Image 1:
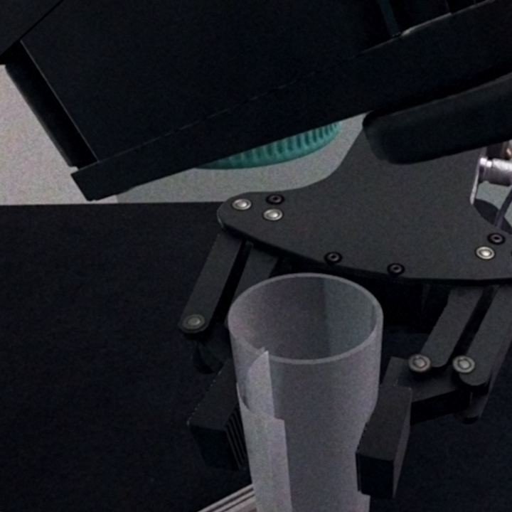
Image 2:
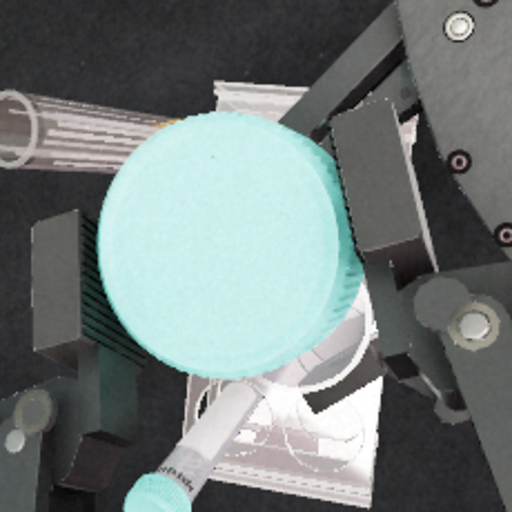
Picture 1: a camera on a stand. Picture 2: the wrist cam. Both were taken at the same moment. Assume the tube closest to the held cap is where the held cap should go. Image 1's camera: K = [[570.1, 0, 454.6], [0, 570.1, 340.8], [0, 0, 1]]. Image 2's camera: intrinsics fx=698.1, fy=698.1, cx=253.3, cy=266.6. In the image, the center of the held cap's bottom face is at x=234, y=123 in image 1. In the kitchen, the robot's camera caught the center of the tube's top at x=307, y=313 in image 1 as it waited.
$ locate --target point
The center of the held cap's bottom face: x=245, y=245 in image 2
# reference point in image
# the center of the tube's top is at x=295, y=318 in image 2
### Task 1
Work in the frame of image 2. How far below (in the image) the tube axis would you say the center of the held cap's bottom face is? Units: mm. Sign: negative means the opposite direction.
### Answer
-13.9
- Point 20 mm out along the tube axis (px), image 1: x=304, y=216
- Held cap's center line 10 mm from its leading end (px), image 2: x=223, y=246
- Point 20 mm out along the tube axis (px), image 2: x=277, y=333
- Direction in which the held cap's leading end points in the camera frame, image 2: [0.27, -0.04, 0.96]
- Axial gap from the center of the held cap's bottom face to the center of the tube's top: 31.4 mm
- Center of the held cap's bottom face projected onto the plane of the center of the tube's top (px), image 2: x=280, y=242
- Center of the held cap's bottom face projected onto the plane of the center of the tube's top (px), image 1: x=251, y=285

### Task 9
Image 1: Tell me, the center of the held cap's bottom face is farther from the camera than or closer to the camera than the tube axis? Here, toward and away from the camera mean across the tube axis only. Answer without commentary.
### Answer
Farther

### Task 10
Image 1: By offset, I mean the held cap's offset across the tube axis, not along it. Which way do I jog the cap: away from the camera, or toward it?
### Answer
toward
